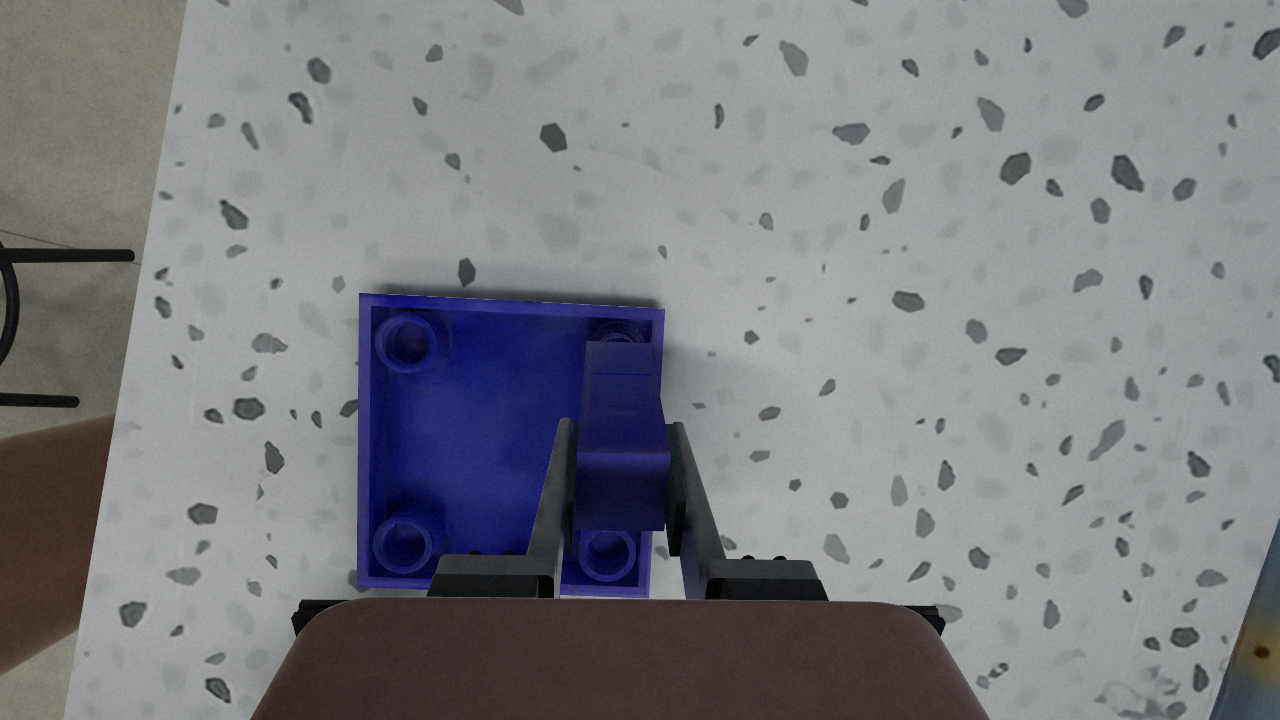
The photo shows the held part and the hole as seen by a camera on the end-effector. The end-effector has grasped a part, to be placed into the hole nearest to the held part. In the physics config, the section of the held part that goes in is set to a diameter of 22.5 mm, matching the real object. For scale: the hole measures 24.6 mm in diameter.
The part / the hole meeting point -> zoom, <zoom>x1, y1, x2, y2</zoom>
<zoom>540, 270, 690, 420</zoom>
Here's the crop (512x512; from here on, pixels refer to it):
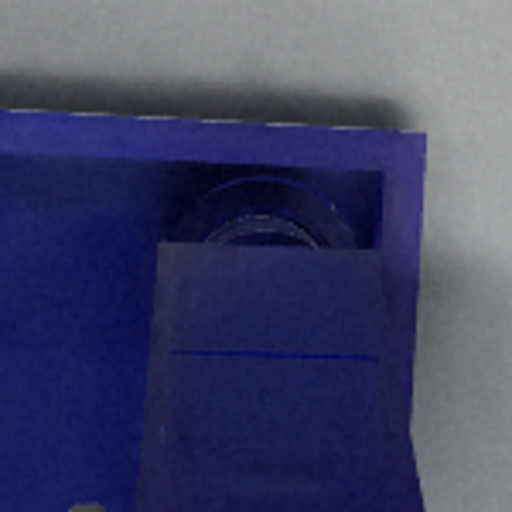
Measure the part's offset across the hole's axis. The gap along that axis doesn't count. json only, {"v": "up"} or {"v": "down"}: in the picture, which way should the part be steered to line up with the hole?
{"v": "down"}
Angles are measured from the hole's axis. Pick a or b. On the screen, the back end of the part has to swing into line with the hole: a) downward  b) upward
b
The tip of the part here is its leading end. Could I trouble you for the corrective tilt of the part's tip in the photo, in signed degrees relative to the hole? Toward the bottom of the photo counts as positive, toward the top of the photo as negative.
+17°
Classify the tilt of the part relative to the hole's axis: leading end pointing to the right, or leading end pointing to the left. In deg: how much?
Left, 2°
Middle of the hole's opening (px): (261, 283)
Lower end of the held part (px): (259, 277)
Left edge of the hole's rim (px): (181, 284)
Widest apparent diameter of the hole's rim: 159 px
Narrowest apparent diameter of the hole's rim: 155 px
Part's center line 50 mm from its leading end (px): (265, 420)
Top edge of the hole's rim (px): (261, 204)
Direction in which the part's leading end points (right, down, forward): [-0.05, -0.38, 0.92]
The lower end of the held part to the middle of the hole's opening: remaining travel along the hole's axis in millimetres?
Unclear when looking along the axis: about 0 to 28 mm. A side view would help.
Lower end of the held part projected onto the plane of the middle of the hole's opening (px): (261, 270)
